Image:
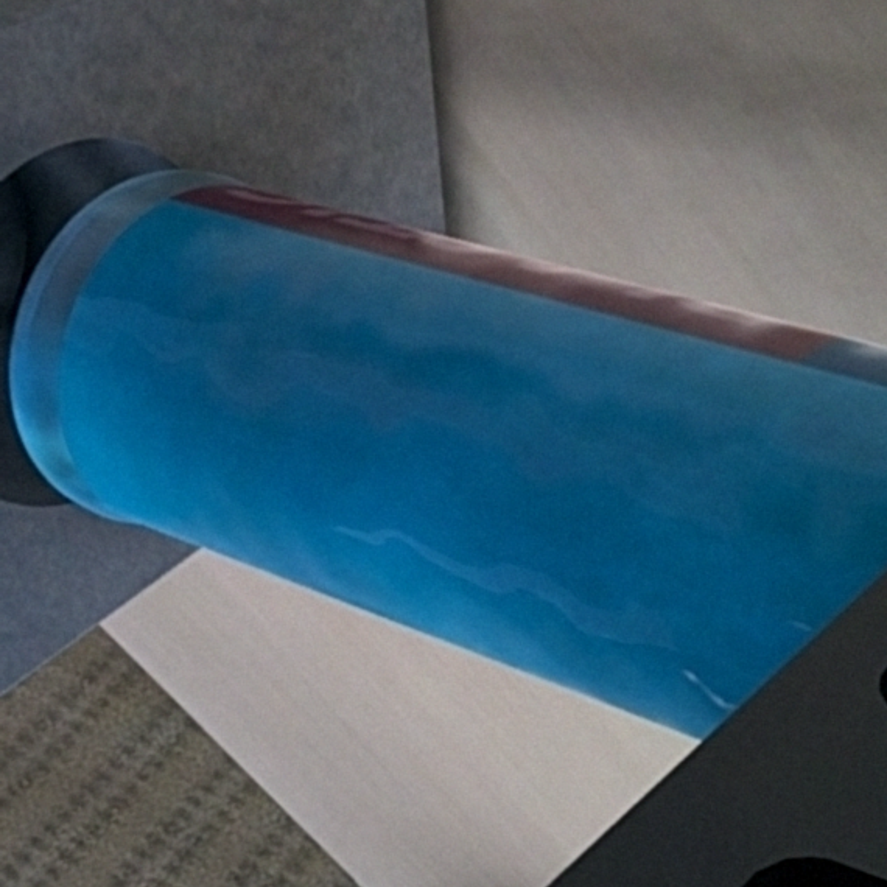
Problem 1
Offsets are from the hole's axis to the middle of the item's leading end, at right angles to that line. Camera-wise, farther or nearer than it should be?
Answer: Farther

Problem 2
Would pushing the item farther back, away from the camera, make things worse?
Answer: Yes

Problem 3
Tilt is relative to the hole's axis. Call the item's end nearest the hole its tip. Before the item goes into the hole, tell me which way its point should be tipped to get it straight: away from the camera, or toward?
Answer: Toward
